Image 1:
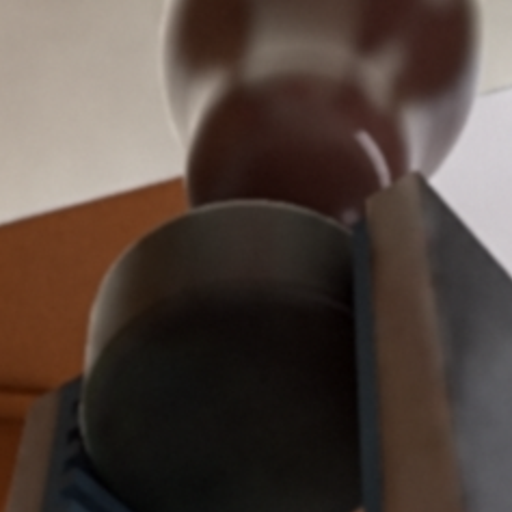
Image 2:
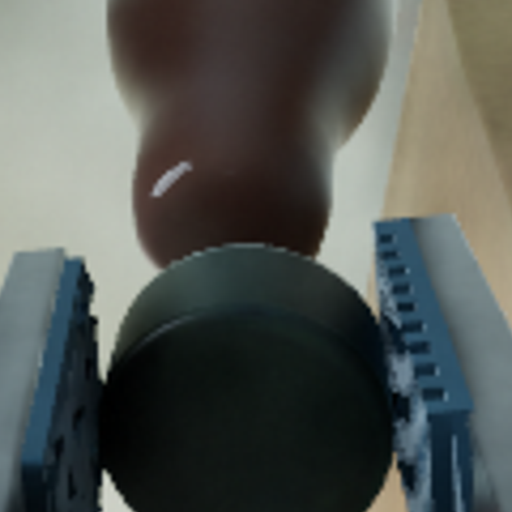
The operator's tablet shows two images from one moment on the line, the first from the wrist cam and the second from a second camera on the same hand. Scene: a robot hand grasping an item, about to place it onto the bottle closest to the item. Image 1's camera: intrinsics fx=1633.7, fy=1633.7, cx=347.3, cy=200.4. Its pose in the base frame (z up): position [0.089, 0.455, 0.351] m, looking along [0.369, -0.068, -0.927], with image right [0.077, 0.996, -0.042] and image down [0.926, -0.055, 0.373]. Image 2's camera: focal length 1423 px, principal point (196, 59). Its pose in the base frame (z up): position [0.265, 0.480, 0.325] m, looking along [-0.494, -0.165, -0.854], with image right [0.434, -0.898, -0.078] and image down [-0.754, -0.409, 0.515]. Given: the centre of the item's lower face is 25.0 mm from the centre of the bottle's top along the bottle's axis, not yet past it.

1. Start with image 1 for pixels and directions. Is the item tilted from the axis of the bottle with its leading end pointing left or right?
Left

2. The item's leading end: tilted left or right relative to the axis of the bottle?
Left

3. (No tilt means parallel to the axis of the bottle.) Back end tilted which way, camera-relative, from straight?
Away from the camera.

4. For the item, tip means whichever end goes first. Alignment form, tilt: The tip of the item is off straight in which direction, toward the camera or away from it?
The tip is off straight by 8° toward the camera.

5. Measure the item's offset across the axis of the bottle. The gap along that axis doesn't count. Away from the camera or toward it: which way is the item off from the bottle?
away

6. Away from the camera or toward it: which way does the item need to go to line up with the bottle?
toward
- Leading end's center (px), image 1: (248, 331)
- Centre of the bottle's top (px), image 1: (292, 205)
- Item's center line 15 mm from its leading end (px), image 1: (251, 426)
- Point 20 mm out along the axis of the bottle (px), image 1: (278, 278)
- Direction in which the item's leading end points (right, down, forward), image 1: [-0.07, -0.52, 0.85]
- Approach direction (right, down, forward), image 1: [0.04, -0.37, 0.93]
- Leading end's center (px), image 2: (251, 365)
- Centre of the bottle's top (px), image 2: (227, 240)
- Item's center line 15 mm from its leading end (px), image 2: (243, 442)
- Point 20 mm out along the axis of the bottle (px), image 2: (217, 345)
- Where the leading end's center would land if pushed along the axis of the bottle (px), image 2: (260, 230)
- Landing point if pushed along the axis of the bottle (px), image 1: (269, 234)

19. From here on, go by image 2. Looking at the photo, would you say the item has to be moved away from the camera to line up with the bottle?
Yes

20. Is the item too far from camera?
No
